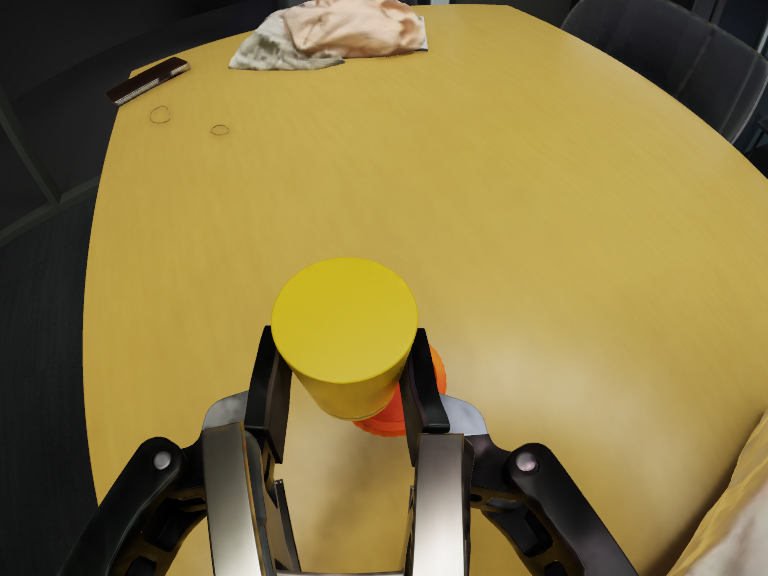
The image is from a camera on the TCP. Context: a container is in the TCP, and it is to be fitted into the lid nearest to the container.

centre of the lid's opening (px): [391, 377]
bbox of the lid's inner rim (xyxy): [346, 337, 436, 421]
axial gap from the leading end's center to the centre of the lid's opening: 13.7 mm
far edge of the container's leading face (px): [351, 340]
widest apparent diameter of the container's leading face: 88 px
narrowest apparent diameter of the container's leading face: 81 px

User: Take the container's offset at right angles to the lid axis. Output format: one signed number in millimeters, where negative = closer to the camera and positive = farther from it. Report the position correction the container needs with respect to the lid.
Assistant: 5.0

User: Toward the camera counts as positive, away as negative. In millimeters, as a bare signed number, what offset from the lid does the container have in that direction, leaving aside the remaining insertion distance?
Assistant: 5.0
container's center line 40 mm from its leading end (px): [345, 329]
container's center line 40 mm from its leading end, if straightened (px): [343, 331]
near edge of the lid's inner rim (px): [394, 421]
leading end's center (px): [352, 379]
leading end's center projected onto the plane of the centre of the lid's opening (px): [354, 390]
